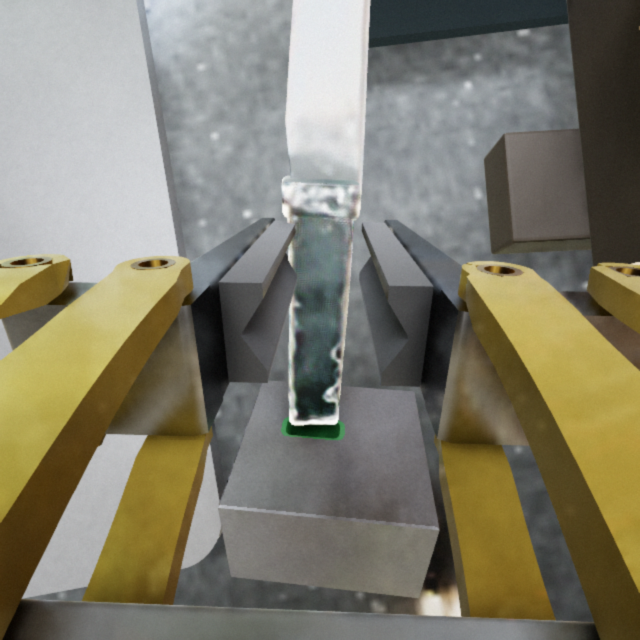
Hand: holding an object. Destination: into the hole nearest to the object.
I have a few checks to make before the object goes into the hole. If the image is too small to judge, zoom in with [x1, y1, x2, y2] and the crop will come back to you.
[200, 310, 430, 540]
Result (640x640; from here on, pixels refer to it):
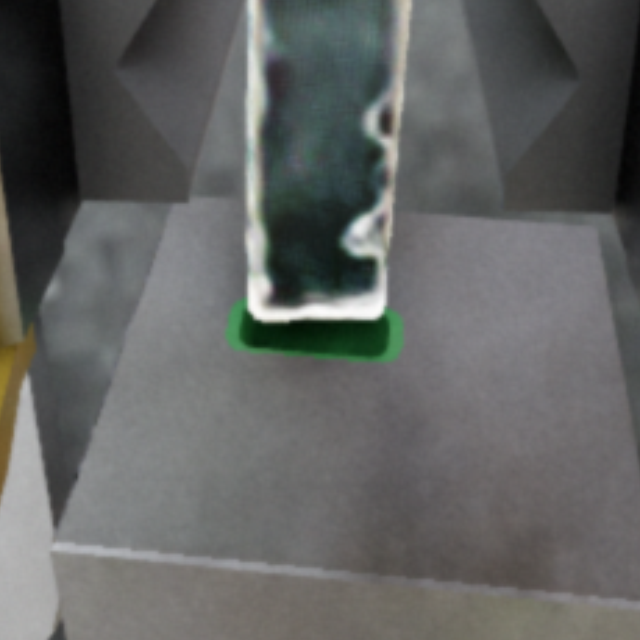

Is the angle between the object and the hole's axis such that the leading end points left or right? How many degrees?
1 degree left

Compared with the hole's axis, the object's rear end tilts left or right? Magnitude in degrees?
1 degree right

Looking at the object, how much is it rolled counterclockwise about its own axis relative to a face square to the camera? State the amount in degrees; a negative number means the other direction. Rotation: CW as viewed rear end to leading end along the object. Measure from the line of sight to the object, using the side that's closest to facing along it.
3

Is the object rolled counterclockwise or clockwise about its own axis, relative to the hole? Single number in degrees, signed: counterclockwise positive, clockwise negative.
8

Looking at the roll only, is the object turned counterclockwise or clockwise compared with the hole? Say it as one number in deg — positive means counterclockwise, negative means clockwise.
8

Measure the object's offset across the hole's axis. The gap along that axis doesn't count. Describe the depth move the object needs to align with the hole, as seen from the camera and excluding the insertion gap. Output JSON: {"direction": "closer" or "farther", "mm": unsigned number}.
{"direction": "closer", "mm": 2.0}

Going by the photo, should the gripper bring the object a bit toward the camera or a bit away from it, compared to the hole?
A bit toward the camera, 2.0 mm.

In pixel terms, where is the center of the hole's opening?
(314, 328)

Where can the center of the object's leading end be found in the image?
(316, 309)

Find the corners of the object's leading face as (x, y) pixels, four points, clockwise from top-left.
(251, 293), (379, 291), (383, 325), (250, 327)

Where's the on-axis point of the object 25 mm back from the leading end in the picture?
(320, 184)

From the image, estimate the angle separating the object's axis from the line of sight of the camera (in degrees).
46

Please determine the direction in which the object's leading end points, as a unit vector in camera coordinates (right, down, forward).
[-0.03, 0.87, 0.49]

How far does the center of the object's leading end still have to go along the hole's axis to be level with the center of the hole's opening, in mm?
2.2 mm

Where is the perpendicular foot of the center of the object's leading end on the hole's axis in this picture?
(314, 318)

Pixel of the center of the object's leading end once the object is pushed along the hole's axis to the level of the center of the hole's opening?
(316, 319)

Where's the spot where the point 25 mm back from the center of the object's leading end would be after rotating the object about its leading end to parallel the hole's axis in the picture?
(318, 185)
